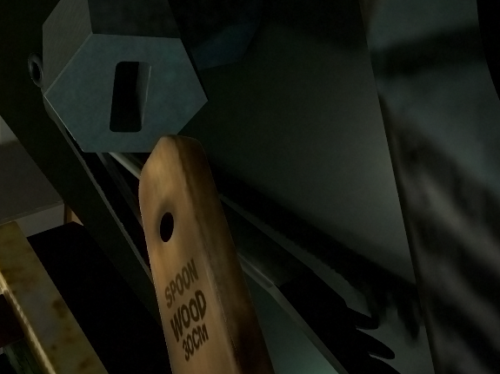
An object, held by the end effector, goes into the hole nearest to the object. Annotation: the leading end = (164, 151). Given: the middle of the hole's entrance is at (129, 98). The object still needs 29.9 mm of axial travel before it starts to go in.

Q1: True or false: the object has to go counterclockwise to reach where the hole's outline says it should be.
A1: True.
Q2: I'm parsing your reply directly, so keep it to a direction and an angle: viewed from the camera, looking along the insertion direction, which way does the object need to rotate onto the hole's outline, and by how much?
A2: counterclockwise 15.2°
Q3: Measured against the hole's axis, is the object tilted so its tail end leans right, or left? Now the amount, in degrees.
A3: 0.2° right
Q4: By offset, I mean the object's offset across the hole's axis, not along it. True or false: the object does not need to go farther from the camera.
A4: False
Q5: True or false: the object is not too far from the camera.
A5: True
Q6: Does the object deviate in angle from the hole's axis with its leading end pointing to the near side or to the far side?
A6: near side
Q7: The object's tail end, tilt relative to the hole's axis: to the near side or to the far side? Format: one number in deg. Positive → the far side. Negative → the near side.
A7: 7.3
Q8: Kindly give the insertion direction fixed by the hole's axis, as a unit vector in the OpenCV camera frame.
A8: [-0.21, -0.63, 0.74]
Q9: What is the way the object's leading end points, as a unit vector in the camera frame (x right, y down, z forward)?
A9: [-0.23, -0.72, 0.65]
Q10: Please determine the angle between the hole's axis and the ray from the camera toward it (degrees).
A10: 35.9
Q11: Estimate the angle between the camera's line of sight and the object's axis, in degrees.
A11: 49.0
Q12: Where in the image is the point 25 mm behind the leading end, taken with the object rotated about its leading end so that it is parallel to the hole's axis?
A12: (184, 232)
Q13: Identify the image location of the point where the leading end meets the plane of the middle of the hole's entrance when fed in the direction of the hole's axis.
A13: (146, 79)
